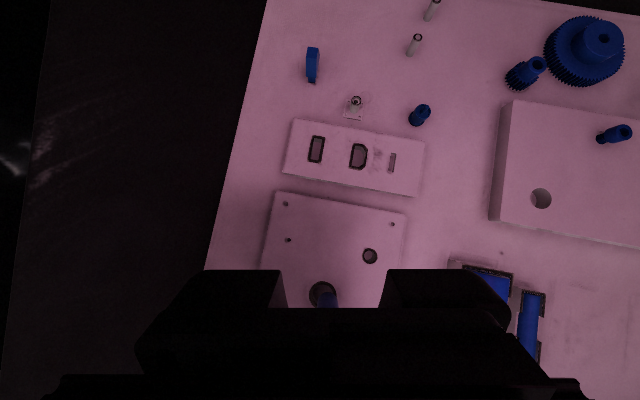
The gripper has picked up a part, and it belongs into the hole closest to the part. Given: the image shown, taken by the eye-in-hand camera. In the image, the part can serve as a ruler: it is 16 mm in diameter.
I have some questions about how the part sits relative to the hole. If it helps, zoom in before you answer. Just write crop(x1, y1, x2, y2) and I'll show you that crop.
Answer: crop(290, 230, 390, 330)
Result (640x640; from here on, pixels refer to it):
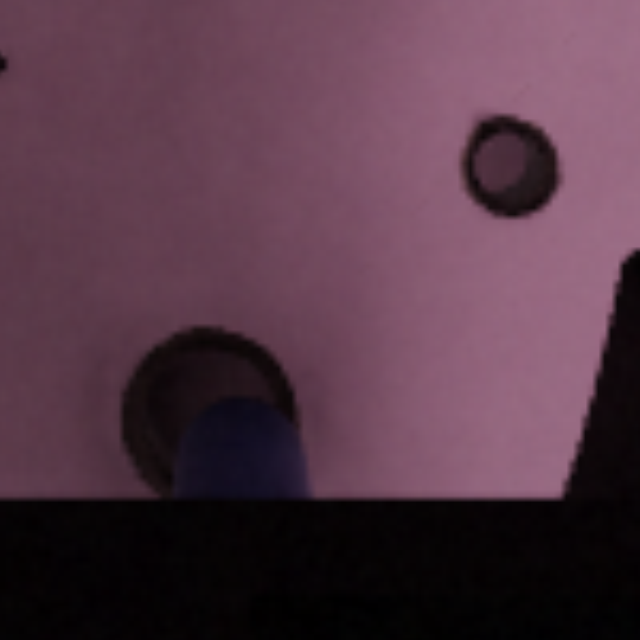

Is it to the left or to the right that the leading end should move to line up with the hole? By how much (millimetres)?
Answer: left, 3.7 mm

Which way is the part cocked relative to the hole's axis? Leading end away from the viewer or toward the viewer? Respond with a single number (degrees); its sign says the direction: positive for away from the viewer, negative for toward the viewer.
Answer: 0

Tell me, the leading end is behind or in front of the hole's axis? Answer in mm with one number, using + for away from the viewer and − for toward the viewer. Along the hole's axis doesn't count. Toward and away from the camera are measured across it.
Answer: 4.0

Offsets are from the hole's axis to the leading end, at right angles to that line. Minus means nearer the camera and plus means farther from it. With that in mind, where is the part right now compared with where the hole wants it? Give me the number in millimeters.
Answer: +4.0 mm
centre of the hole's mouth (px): (209, 418)
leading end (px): (241, 462)
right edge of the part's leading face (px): (306, 460)
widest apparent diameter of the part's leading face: 135 px
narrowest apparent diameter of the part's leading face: 129 px
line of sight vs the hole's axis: 17°
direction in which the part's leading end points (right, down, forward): [0.02, 0.10, 1.00]

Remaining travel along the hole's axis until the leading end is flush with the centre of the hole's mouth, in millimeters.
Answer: Unclear at this size: roughly 0 to 7 mm. A closer look would help.
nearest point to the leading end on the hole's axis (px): (209, 430)
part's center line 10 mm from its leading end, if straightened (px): (243, 493)
